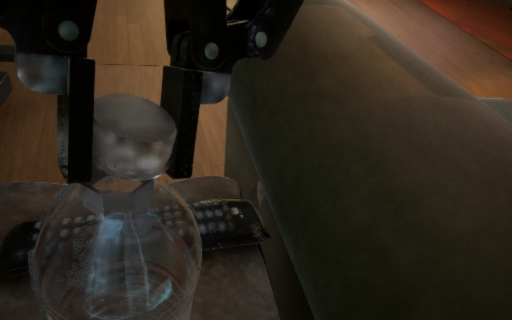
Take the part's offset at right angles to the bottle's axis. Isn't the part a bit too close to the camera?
No
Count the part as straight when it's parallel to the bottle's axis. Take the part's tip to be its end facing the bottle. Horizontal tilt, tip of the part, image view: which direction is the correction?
Right
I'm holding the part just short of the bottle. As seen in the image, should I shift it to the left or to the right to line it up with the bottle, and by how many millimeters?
To the left, 3.6 mm
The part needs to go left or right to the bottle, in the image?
Left
